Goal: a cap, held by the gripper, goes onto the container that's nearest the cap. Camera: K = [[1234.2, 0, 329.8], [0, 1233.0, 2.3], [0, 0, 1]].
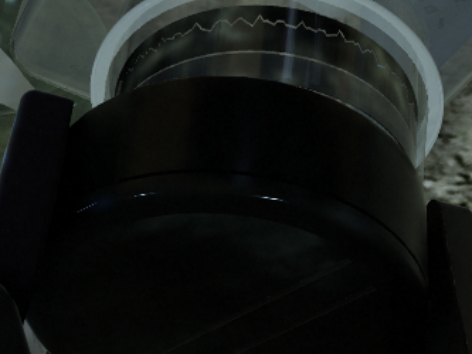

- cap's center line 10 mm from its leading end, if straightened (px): (229, 262)
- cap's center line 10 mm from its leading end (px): (229, 262)
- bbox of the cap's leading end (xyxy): [45, 72, 426, 311]
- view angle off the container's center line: 51.7°
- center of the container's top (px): (259, 187)
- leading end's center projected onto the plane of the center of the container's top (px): (239, 175)

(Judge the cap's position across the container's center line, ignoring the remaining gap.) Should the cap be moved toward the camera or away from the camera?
away from the camera
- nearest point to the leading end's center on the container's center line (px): (256, 215)
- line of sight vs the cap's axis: 52.4°
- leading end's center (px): (236, 204)

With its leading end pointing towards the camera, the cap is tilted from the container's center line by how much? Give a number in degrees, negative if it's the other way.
-0.1
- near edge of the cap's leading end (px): (248, 74)
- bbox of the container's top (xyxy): [95, 74, 422, 281]
